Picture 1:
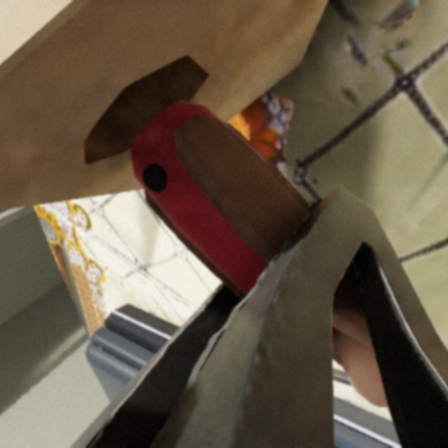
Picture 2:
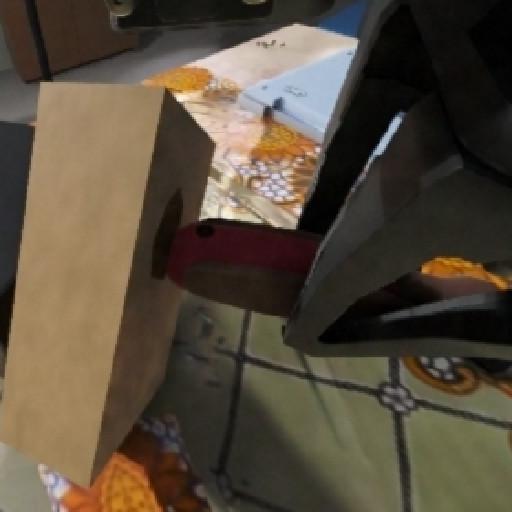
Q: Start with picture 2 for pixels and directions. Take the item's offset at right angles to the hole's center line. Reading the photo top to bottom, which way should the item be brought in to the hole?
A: Toward the top
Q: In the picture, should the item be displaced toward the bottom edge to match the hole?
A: No
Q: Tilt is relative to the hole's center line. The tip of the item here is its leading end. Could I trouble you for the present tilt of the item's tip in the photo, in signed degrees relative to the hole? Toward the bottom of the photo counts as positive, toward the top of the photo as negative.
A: +1.6°
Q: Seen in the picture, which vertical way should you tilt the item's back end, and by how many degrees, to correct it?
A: Down, 1.6°
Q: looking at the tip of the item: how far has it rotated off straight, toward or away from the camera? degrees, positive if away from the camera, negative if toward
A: -5.9°
